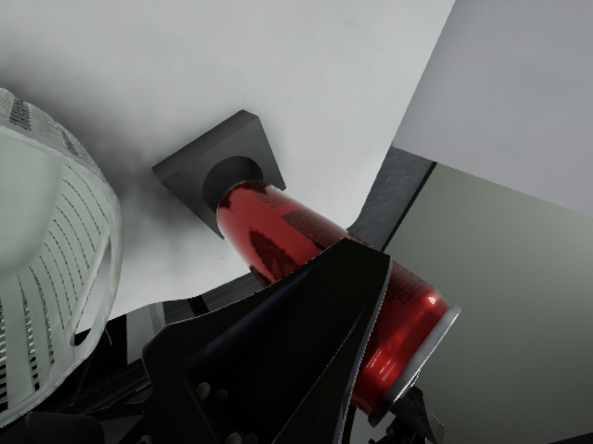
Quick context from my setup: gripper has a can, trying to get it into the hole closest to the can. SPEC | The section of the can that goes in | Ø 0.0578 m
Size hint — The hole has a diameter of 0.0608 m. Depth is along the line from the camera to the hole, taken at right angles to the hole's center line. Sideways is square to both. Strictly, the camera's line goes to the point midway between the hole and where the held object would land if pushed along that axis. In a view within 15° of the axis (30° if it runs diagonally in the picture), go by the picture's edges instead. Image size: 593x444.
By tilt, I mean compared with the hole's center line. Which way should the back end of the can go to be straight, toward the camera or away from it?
Away from the camera, by 8°.
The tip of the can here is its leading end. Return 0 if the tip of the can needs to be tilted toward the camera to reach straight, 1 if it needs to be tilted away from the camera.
0
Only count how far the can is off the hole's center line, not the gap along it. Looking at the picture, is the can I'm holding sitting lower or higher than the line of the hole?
lower
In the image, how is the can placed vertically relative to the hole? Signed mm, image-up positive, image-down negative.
-6.7 mm
